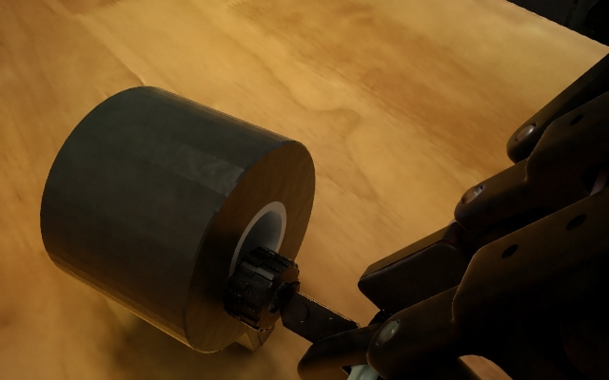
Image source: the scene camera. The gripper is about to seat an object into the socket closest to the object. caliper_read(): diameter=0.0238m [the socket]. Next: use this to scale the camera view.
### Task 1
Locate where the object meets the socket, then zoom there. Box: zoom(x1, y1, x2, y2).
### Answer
zoom(140, 90, 430, 380)
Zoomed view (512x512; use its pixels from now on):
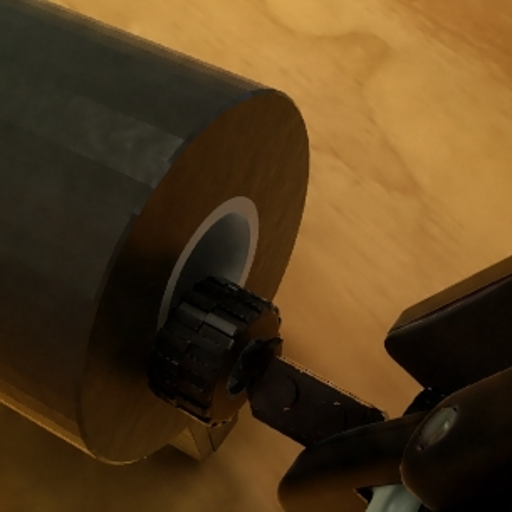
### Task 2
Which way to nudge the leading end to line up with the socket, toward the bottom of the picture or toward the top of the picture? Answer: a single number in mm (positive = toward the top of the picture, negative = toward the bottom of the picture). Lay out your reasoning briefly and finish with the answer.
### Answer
Leading end at [186, 333], socket at [210, 279]
Gap along the axis ≈ 2.5 mm
Pushed straight in, it lands at [173, 327]
Its miss has a component of 59.3 px toward the bottom of the picture
Scale that way ≈ 6.33 px/mm
Offset = 59.3 / 6.33 = 9.4 mm
So: +9.4
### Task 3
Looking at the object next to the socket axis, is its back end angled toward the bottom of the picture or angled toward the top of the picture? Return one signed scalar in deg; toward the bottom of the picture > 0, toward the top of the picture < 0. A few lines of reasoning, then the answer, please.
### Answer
Leading end at [186, 333]
30 mm back along its center line: [352, 425]
If it were straight, that would be at [355, 421]
The difference has a component of 5.6 px toward the bottom of the picture
At about 7.04 px/mm, that's 5.6 / 7.04 = 0.8 mm
Its back end leans asin(0.8 / 30) = 2° that way, so its leading end points toward the top of the picture
So: +2
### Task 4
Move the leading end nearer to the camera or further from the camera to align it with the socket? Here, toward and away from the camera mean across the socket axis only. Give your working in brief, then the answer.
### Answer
Leading end at [186, 333], socket at [210, 279]
Gap along the axis ≈ 2.5 mm
Pushed straight in, it lands at [173, 327]
Its miss has a component of 12.3 px nearer to the camera
Scale that way ≈ 2.48 px/mm
Offset = 12.3 / 2.48 = 5.0 mm
So: Further
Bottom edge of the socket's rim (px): [177, 346]
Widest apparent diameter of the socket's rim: 147 px
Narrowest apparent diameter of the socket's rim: 57 px
